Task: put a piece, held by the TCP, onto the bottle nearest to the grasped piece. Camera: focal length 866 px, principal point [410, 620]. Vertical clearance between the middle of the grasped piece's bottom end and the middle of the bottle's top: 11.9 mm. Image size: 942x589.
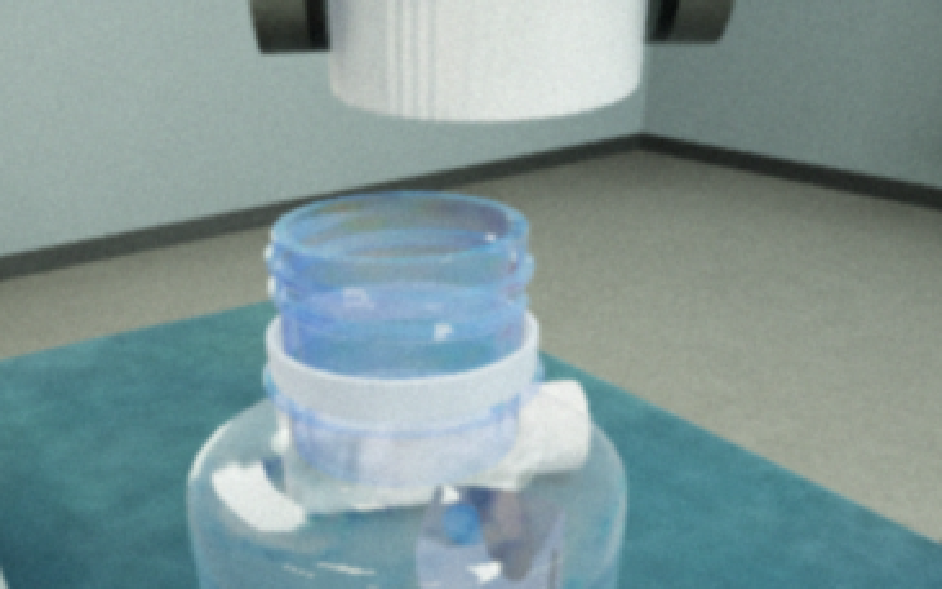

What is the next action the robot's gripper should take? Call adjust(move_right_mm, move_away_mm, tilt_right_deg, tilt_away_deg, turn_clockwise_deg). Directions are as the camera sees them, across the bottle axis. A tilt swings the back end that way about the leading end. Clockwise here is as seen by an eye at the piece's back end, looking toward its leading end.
adjust(-8.8, -6.6, 0, 5, 0)
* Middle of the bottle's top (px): [399, 222]
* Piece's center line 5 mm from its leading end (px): [484, 23]
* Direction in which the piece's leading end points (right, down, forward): [0.03, 0.72, 0.69]
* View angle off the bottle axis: 76°
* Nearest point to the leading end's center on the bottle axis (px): [396, 93]
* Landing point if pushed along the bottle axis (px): [479, 205]
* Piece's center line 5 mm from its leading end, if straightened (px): [484, 23]
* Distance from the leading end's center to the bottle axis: 11.0 mm
